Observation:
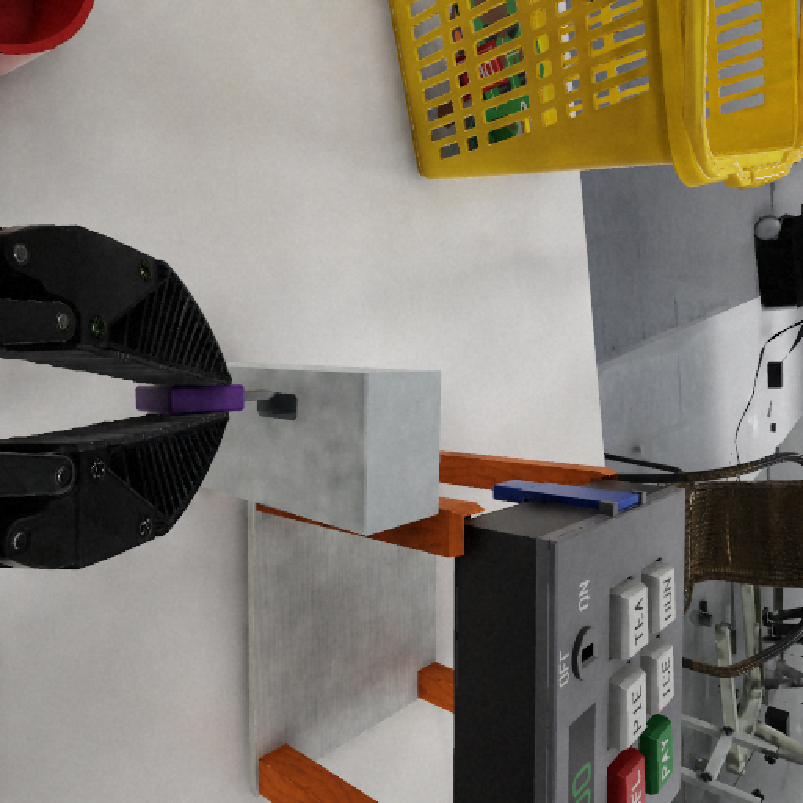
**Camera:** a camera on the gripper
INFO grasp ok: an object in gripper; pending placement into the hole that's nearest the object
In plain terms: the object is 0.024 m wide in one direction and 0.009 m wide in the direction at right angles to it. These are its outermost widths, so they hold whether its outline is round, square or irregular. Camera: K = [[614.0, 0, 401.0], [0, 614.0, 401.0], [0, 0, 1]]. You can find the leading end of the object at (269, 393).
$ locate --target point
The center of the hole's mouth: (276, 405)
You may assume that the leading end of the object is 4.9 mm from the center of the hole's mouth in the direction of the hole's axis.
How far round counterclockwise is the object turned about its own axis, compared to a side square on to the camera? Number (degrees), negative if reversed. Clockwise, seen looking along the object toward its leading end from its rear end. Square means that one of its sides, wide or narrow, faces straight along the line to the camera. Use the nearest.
-4
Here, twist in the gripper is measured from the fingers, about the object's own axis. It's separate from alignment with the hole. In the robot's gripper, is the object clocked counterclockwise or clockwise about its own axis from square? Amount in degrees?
2° clockwise
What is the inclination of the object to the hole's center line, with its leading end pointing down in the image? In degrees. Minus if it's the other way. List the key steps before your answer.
Leading end at (269, 393)
30 mm back along its center line: (194, 397)
If it were straight, that would be at (194, 398)
The difference has a component of 0.1 px up in the image
At about 3.01 px/mm, that's 0.1 / 3.01 = 0.0 mm
Its rear end leans asin(0.0 / 30) = 0° that way
=> 0
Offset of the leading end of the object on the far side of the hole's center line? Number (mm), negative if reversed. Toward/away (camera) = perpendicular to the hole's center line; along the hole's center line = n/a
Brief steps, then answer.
Leading end at (269, 393), hole at (276, 405)
Gap along the axis ≈ 4.9 mm
Pushed straight in, it lands at (280, 393)
Its miss has a component of 4.6 px toward the camera
Scale that way ≈ 1.63 px/mm
Offset = 4.6 / 1.63 = 2.8 mm
=> -2.8
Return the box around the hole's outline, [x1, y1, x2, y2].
[256, 390, 297, 421]
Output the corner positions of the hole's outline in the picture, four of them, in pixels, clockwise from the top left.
(256, 390), (297, 394), (297, 421), (257, 415)
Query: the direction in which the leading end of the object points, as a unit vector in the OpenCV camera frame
[0.67, -0.05, 0.74]
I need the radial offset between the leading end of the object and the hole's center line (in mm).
5.3
